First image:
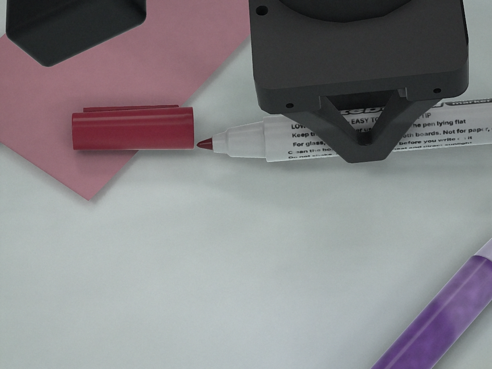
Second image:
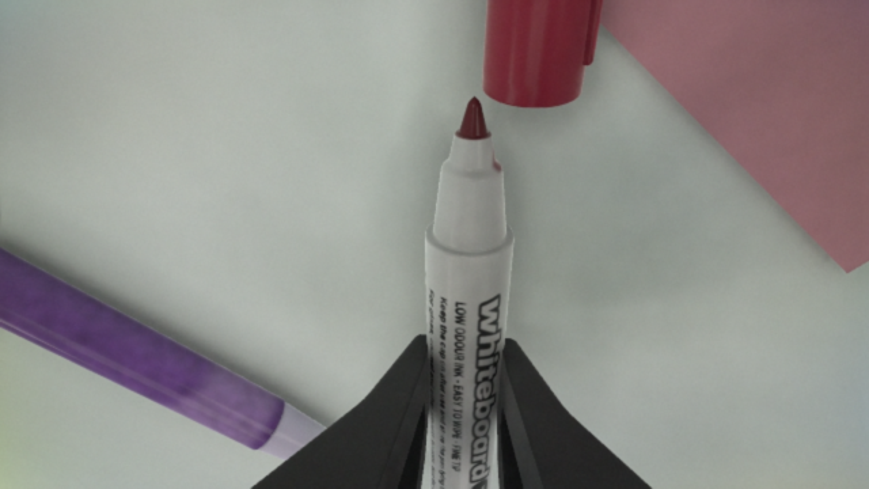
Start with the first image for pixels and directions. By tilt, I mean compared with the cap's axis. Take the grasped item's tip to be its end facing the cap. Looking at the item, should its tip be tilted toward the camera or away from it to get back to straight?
toward
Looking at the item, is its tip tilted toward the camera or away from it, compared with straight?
away
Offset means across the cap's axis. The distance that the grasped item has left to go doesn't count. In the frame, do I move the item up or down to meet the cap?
up
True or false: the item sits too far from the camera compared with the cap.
False
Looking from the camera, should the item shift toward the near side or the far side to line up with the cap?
Far side
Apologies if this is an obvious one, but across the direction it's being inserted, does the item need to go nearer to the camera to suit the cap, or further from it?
further
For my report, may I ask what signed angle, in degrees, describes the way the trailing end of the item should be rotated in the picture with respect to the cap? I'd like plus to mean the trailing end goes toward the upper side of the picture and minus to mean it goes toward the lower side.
-3.1°
